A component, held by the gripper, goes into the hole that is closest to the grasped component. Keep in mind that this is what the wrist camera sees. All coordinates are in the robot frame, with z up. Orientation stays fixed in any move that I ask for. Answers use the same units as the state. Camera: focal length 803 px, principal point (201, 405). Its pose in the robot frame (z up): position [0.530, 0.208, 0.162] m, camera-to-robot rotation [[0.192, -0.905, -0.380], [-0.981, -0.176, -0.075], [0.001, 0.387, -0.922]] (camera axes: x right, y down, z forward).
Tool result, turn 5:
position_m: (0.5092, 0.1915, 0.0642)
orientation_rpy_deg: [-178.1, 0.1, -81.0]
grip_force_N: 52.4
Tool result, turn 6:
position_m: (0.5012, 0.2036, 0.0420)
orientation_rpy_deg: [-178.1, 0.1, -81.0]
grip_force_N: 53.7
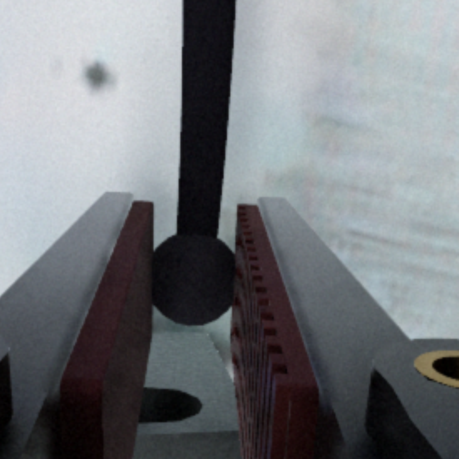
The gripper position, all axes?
(0.5012, 0.2036, 0.0420)
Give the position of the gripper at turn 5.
(0.5092, 0.1915, 0.0642)
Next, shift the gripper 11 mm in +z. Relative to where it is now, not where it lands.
(0.0000, 0.0000, 0.0110)
